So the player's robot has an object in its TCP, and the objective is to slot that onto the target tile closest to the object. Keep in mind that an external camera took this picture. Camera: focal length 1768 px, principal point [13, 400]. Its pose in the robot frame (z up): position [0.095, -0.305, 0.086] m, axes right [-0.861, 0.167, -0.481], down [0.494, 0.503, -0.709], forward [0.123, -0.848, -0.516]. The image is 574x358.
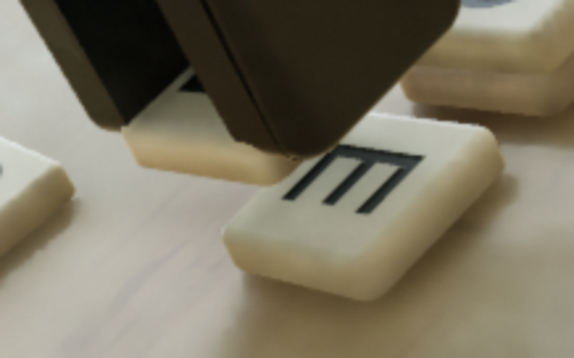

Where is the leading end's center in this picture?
[272, 108]
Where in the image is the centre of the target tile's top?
[348, 179]
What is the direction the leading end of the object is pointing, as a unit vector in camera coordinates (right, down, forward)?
[0.48, 0.72, 0.51]
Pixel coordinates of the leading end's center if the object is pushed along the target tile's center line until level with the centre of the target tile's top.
[319, 200]
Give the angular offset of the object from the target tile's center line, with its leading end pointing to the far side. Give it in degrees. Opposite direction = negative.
-0.6
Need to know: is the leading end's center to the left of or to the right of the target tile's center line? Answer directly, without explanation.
left
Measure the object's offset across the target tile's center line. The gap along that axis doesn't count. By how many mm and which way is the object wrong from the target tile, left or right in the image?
3.0 mm left
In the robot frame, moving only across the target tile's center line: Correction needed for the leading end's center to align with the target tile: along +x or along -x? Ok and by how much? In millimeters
3.1 mm -x
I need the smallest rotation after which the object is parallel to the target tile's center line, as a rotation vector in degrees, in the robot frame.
[-1, 0, 0]
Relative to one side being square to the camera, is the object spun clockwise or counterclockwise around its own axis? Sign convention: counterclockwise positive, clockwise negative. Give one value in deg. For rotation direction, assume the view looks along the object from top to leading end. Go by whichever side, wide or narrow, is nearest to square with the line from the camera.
33.7
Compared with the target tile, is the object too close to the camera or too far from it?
Too close
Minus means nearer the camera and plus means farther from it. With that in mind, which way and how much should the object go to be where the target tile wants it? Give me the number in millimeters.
+1.0 mm
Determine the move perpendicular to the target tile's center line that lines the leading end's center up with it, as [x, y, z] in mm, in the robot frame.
[-3.1, -0.6, 0.0]
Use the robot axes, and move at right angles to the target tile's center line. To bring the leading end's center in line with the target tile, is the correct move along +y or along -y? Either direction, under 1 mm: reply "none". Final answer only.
none
